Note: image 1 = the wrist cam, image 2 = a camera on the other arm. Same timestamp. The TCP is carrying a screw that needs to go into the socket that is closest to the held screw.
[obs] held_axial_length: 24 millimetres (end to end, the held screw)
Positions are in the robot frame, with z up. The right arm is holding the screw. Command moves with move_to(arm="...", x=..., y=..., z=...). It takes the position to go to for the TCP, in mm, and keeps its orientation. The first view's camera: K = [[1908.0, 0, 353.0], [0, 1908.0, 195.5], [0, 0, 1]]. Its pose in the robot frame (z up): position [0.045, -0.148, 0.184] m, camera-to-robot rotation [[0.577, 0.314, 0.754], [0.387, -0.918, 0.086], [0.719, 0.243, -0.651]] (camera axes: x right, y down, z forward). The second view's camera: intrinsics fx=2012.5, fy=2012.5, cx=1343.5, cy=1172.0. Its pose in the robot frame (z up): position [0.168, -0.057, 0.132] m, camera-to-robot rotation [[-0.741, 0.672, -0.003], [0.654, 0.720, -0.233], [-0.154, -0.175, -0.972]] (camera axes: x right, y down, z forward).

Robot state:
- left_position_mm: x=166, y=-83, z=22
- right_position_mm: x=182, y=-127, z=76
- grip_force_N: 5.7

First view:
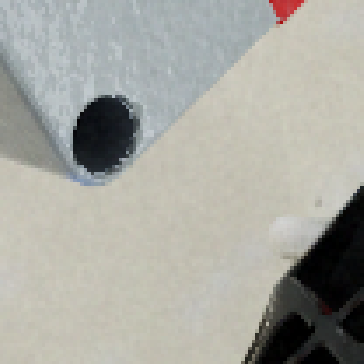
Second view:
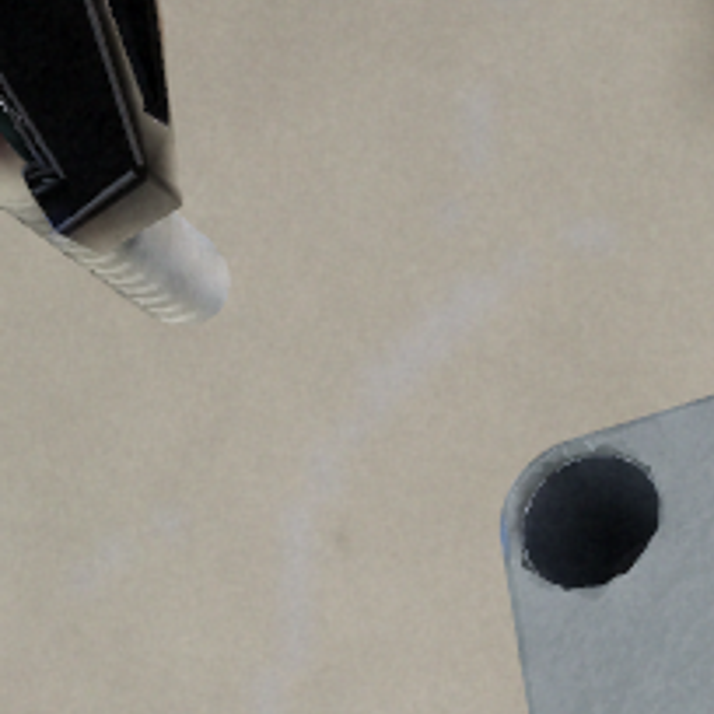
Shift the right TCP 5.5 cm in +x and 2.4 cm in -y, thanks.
move_to(arm="right", x=237, y=-151, z=76)
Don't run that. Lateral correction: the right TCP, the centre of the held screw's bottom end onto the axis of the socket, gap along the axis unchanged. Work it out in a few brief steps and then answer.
Now at x=182, y=-127, z=76
Move by x=-5, y=3, z=0
x: 182 - 5 = 177
y: -127 + 3 = -124
z: 76 + 0 = 76
=> move_to(arm="right", x=177, y=-124, z=76)
